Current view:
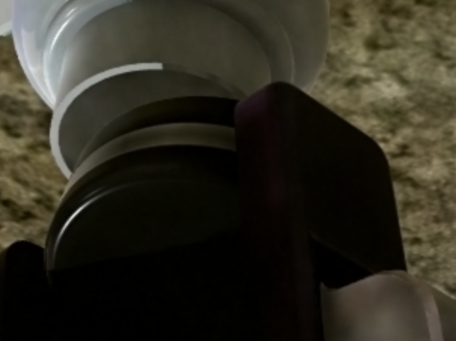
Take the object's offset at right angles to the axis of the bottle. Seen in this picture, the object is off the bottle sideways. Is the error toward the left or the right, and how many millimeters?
Toward the right, 8.5 mm
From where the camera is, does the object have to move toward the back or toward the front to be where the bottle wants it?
back
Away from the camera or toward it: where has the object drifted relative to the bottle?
Toward it
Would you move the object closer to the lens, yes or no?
No
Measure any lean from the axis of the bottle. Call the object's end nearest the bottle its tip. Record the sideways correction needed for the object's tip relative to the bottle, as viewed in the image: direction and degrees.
Left, 8°
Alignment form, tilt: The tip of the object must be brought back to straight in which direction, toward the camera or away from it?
The tip must be brought back 6° toward the camera.
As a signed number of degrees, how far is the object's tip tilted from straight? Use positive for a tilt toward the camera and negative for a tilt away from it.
-6°
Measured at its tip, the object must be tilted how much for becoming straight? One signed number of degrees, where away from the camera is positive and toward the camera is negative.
-6°
